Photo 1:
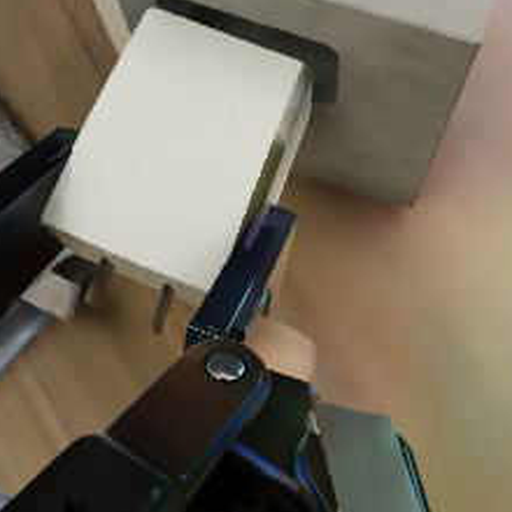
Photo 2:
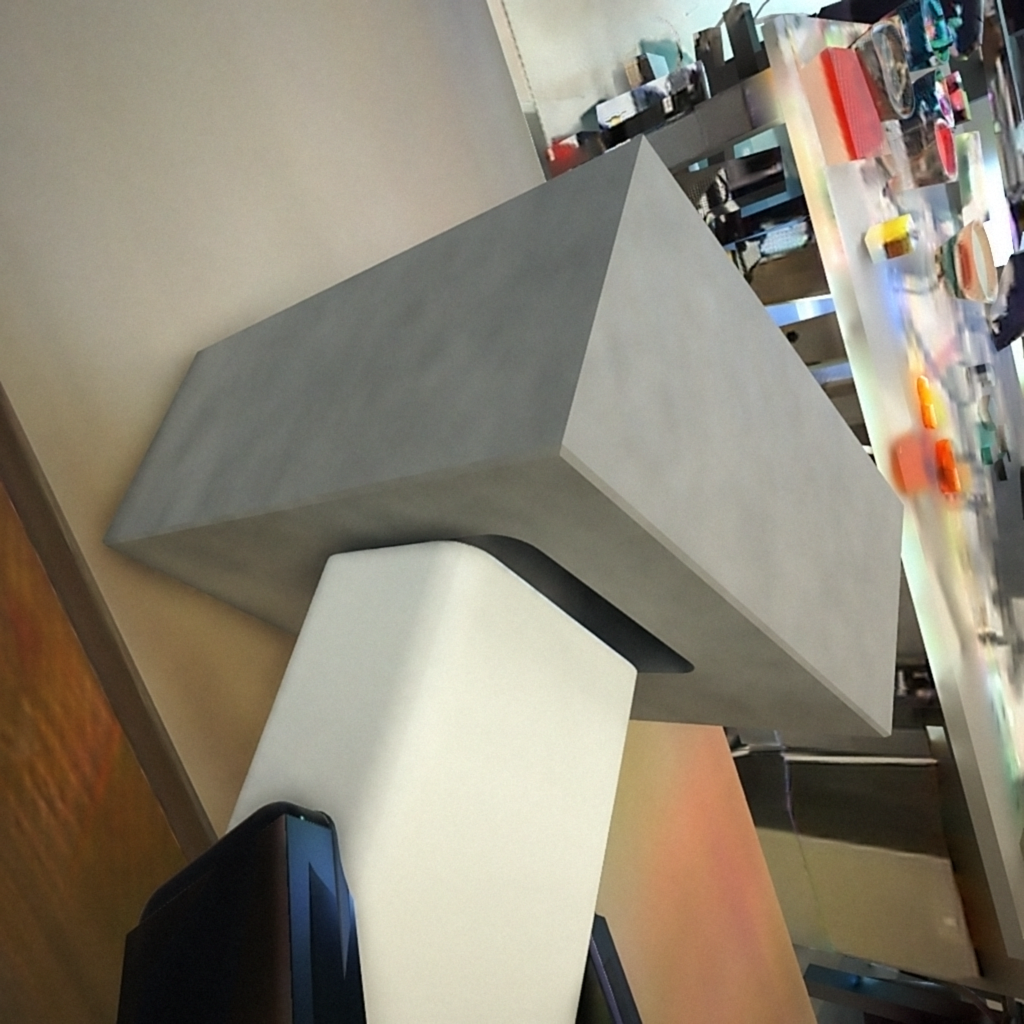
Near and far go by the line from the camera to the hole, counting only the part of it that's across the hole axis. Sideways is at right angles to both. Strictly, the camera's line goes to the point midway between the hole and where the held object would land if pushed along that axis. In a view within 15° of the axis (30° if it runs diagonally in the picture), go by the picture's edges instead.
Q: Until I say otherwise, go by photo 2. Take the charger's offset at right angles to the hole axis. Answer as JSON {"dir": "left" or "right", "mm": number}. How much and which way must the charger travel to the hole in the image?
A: {"dir": "right", "mm": 5.3}

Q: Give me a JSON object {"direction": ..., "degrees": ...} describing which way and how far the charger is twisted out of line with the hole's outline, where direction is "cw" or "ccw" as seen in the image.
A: {"direction": "cw", "degrees": 2.3}
